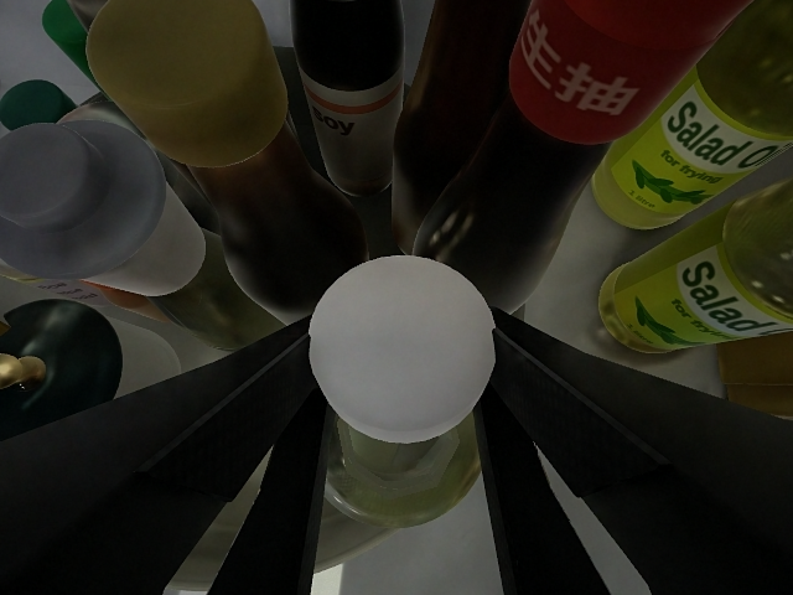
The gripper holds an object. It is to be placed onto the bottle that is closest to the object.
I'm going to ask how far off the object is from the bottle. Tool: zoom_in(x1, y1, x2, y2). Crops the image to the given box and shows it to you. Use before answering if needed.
zoom_in(170, 140, 550, 520)
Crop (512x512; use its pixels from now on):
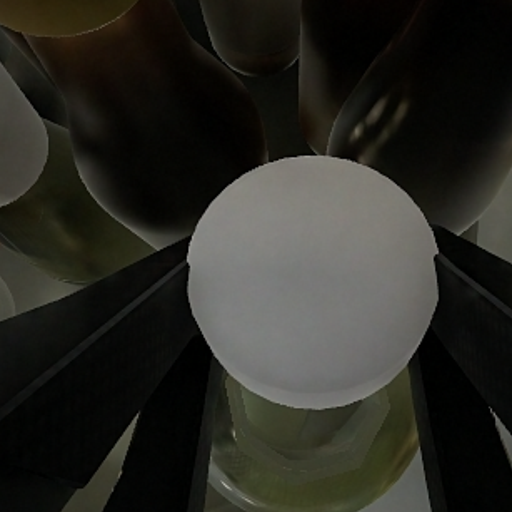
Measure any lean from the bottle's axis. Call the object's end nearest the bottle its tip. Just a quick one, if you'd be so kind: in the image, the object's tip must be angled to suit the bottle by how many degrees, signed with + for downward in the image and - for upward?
-16°
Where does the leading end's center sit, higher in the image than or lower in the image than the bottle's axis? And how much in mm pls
Higher, 14 mm
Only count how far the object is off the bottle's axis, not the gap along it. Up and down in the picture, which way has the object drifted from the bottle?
Up
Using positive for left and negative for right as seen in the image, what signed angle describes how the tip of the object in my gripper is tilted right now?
-2°
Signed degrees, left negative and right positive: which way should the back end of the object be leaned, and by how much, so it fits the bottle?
+2°
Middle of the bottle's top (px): [307, 394]
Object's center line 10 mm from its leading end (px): [313, 261]
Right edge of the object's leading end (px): [426, 291]
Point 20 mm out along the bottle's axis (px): [311, 407]
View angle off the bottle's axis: 4 deg
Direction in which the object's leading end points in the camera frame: [0.02, 0.52, 0.85]
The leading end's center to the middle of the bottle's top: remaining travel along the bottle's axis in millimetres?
Can't tell exactly from nearly end-on: roughly 10 to 21 mm. A look from the side would settle it.
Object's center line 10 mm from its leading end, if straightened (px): [316, 283]
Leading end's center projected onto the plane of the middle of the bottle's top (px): [310, 301]
